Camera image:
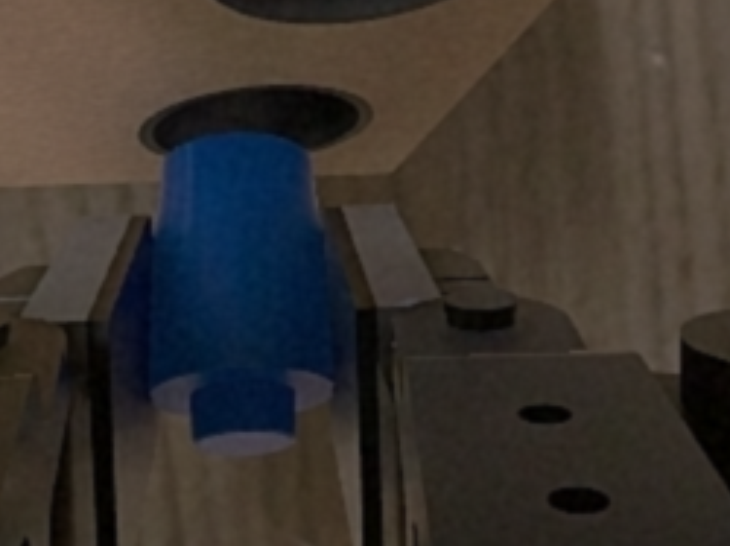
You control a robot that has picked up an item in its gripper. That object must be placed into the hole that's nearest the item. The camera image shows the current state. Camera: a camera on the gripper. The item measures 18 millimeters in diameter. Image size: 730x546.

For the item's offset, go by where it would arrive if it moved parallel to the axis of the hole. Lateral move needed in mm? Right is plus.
2.3 mm
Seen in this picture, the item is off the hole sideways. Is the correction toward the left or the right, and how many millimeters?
Toward the right, 2.3 mm
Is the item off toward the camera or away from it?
away
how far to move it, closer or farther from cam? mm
closer, 3.0 mm
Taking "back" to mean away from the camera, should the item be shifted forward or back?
forward
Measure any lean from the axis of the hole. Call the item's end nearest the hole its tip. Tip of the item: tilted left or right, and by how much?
Right by 3°
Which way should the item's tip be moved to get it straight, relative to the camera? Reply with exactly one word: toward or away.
toward
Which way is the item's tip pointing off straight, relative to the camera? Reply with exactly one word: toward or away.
away
